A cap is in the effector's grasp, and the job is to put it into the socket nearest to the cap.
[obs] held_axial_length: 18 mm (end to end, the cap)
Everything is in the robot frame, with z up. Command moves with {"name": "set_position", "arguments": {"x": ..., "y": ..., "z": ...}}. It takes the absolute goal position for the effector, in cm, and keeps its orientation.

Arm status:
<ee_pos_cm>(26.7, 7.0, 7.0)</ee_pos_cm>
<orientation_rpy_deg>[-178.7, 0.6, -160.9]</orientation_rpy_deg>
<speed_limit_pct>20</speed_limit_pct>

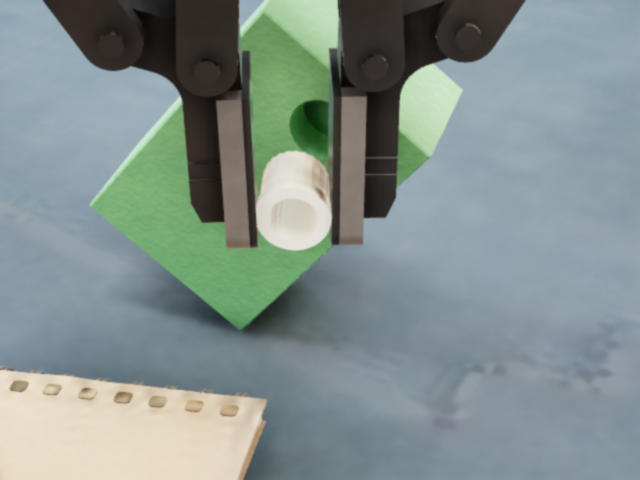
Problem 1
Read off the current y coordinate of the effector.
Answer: 7.0
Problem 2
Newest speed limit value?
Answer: 20%
